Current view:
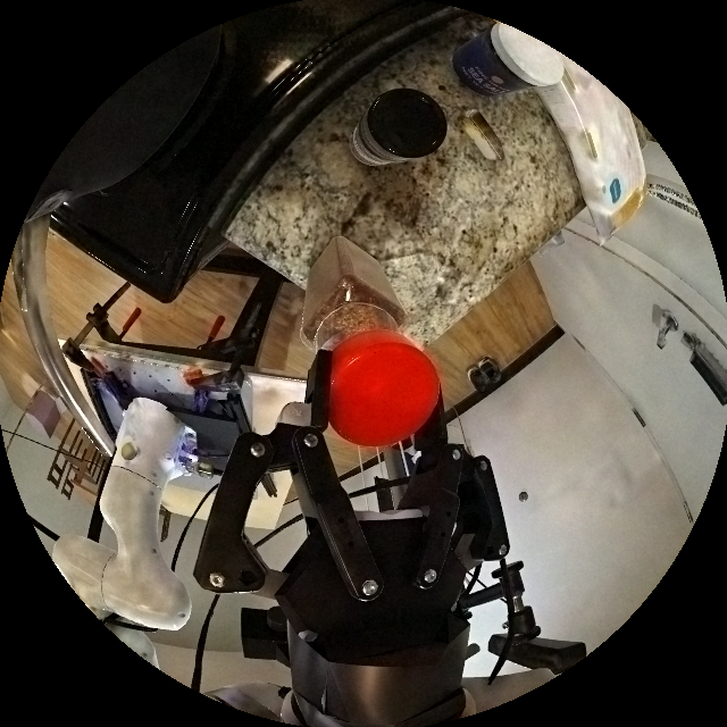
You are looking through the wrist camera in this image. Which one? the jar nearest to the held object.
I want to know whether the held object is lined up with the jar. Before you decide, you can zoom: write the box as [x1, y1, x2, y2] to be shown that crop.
[260, 210, 480, 430]
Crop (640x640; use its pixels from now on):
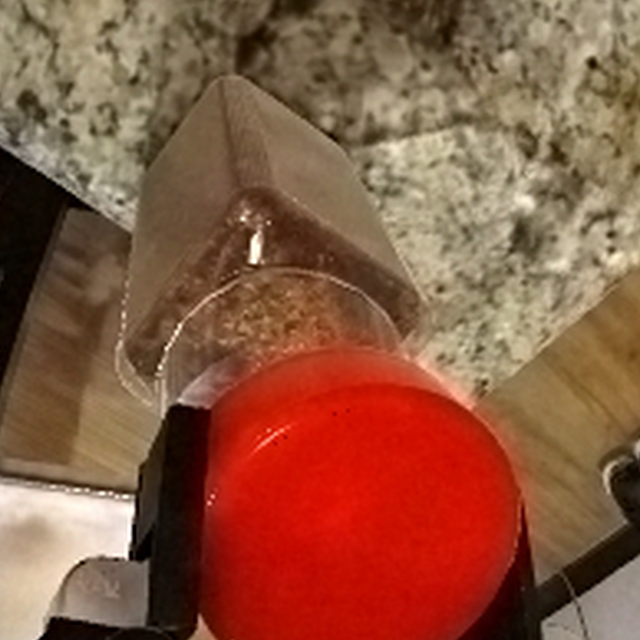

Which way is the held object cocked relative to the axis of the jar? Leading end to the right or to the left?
Left

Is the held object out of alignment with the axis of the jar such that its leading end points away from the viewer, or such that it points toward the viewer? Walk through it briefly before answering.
If it were straight, the held object would be seen about 47° from end-on
It's seen about 30° from end-on
Its tail end leans 47 - 30 = 17° toward the viewer, so its leading end points away from the viewer
Final answer: Away

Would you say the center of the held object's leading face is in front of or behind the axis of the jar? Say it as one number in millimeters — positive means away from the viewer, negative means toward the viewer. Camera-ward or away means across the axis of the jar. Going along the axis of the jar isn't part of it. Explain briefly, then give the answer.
Leading end at (331, 496), jar at (296, 448)
Gap along the axis ≈ 11.4 mm
Pushed straight on, it lands at (322, 454)
Its miss has a component of 11.3 px away from the viewer
Scale that way ≈ 3.82 px/mm
Offset = 11.3 / 3.82 = 3.0 mm
Final answer: +3.0
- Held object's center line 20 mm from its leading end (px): (364, 551)
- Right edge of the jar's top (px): (426, 421)
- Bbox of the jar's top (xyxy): [163, 337, 426, 536]
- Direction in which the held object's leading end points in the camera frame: [-0.22, -0.37, 0.90]
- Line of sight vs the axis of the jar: 43 degrees
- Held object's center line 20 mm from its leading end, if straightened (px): (350, 583)
